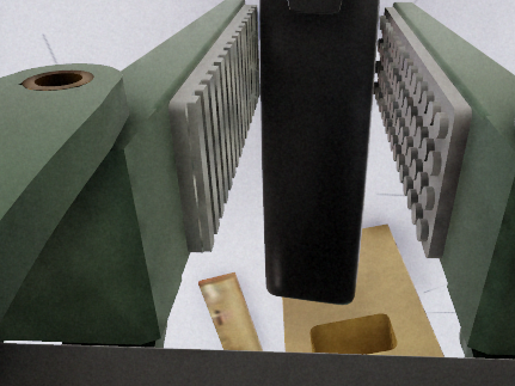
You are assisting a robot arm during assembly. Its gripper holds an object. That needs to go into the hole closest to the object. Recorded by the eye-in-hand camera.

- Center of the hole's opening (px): (352, 337)
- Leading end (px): (312, 285)
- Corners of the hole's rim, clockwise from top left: (309, 326), (387, 312), (399, 348), (313, 364)
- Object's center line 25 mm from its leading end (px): (314, 223)
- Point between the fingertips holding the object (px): (317, 54)
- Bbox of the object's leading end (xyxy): [264, 264, 357, 308]
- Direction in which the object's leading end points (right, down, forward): [-0.01, 0.85, 0.52]
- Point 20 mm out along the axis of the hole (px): (344, 294)
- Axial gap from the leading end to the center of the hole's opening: 25.4 mm
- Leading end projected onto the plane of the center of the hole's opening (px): (324, 339)
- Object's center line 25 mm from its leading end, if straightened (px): (298, 223)
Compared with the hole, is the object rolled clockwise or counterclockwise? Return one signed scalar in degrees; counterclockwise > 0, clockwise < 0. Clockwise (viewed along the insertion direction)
-15
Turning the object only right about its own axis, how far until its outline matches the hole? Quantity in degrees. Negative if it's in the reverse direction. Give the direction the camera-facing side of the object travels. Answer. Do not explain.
15
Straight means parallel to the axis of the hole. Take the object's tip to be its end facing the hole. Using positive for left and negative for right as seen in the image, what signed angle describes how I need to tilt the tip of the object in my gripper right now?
-11°
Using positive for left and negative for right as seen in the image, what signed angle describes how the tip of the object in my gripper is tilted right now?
11°
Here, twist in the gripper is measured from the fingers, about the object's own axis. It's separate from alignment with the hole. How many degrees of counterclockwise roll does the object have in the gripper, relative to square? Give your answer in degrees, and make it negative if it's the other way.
-9
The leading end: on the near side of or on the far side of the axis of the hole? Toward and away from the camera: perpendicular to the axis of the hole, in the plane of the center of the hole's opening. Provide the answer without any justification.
Far side
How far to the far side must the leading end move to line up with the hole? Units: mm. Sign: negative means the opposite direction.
-1.6
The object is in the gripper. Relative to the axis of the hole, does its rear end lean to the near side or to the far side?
Near side
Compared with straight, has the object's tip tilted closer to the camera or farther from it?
Farther from the camera.
